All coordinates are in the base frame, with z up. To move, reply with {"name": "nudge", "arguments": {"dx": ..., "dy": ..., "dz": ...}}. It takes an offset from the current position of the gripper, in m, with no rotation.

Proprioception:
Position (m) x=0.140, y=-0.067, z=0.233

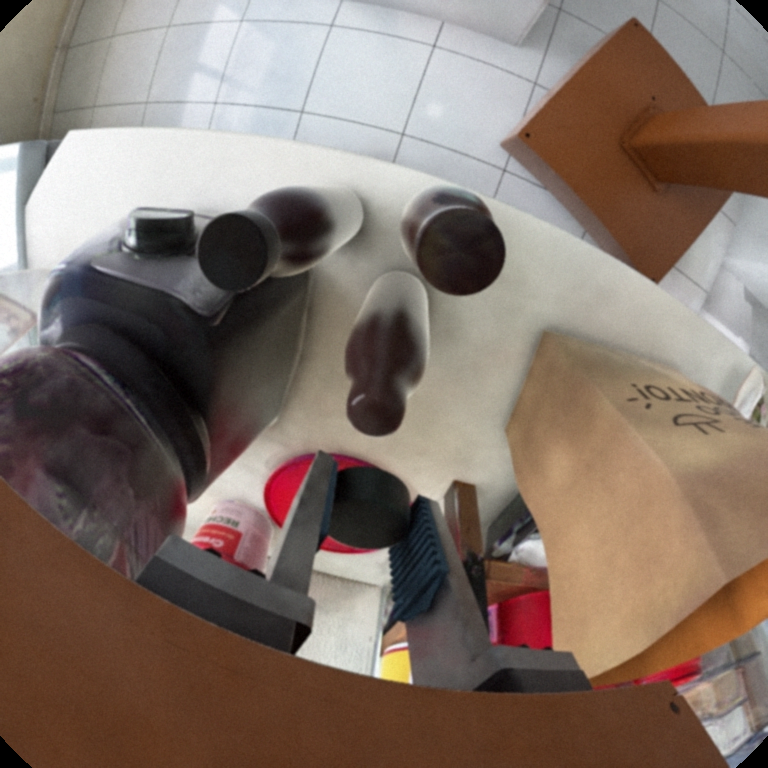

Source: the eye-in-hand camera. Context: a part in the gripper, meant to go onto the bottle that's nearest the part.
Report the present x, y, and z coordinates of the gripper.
x=0.140, y=-0.067, z=0.233
